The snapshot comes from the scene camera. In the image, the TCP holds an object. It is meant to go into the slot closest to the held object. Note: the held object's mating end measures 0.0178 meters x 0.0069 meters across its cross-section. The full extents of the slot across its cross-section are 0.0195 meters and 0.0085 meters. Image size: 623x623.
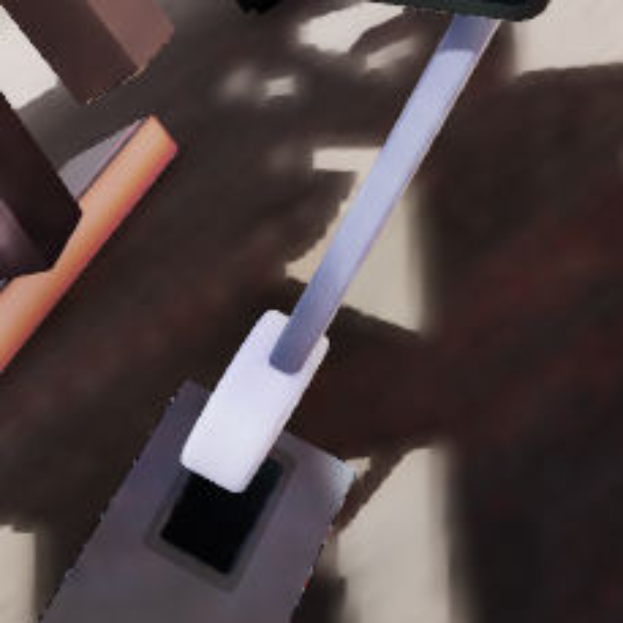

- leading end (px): (218, 468)

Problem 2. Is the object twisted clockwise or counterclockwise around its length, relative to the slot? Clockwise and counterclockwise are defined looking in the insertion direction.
clockwise

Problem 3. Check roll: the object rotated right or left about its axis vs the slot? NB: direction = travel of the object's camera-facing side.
left
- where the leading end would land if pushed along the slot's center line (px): (206, 490)
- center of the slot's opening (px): (223, 499)

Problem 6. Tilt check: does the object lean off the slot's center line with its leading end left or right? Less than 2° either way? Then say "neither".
neither

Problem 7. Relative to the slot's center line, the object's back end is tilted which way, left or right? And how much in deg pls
1° right
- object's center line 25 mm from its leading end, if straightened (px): (313, 288)
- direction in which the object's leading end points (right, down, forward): [-0.48, 0.70, 0.53]
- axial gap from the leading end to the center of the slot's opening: 3 mm

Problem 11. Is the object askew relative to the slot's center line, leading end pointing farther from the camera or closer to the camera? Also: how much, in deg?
7° closer
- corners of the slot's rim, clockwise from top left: (215, 427), (286, 464), (231, 577), (153, 536)
